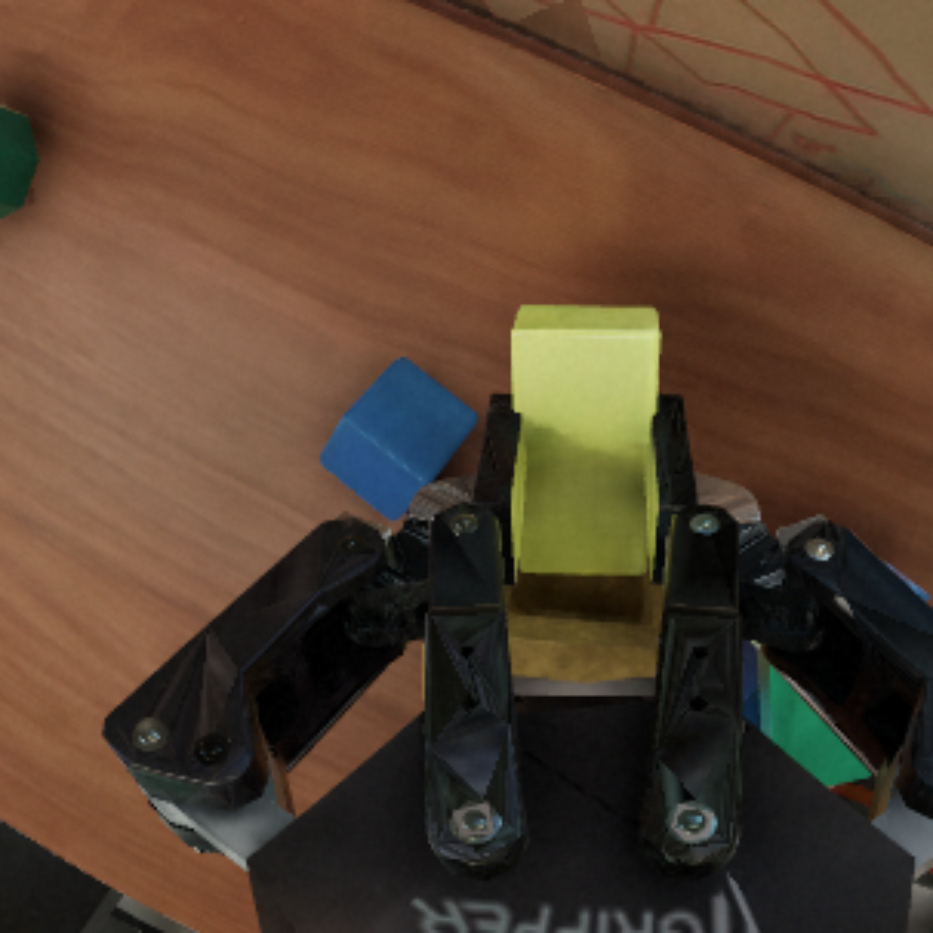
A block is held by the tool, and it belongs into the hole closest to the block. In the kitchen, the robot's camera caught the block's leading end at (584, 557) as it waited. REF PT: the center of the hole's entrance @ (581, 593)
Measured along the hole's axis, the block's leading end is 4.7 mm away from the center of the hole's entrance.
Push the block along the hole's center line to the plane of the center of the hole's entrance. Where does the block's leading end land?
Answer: (582, 572)
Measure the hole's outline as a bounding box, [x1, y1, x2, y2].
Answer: [507, 562, 654, 625]
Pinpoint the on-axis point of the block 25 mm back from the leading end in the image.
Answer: (585, 466)
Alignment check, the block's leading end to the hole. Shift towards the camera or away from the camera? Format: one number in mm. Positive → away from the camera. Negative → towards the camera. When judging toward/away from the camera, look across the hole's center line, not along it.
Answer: -8.0
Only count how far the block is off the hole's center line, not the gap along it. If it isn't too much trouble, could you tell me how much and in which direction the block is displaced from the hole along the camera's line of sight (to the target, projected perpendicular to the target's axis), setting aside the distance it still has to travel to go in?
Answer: 8.0 mm away from the camera
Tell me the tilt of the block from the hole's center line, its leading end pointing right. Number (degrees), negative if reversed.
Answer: +5.8
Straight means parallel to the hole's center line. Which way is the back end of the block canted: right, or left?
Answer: It's canted left.
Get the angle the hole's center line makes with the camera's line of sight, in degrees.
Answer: 49.9
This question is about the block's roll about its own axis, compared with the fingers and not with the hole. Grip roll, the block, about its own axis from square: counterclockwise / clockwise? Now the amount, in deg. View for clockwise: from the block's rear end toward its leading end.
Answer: 0.4 degrees clockwise
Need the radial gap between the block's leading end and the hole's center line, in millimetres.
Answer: 8.0
